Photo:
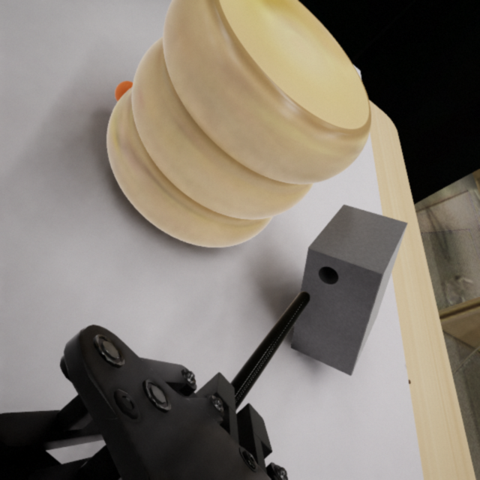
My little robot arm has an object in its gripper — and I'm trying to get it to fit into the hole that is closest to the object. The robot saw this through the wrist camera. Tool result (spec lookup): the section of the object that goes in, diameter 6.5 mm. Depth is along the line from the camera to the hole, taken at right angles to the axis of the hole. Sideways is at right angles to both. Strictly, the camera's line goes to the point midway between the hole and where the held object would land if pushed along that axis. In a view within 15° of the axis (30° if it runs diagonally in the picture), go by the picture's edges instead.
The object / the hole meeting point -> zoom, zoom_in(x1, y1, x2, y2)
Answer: zoom_in(250, 230, 350, 330)
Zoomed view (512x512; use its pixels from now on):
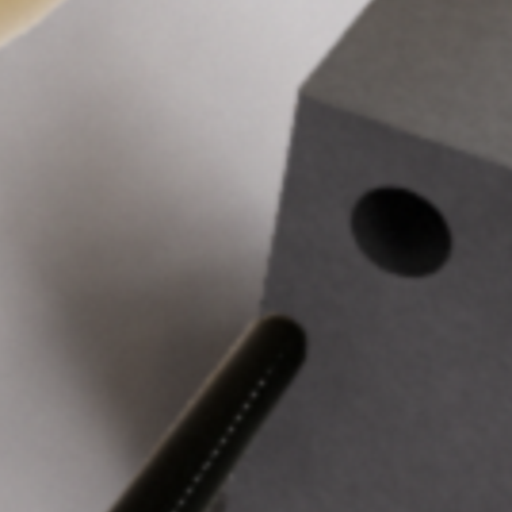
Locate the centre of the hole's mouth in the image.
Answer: (400, 232)
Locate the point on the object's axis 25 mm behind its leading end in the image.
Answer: (167, 500)
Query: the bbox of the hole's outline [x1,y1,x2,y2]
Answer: [350, 187, 451, 277]
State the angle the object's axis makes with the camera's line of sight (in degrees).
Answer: 41.7°
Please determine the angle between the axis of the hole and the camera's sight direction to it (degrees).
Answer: 38.3°
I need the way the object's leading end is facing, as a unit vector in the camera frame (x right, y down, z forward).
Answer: [0.51, -0.44, 0.74]
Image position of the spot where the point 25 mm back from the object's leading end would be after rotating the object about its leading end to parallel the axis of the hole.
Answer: (166, 502)
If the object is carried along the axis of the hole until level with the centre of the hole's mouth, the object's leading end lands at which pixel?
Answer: (352, 236)
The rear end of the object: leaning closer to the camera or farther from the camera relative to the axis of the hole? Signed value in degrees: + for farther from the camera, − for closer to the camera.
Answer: -0.5
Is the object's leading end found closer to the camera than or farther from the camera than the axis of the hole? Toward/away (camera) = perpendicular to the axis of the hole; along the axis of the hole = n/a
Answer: Farther
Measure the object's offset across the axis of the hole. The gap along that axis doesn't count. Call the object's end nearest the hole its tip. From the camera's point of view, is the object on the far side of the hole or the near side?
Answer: The far side
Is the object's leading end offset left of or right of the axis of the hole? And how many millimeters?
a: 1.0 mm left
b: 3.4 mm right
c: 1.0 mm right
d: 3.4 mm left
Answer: d
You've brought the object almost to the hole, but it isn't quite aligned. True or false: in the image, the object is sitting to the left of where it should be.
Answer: True
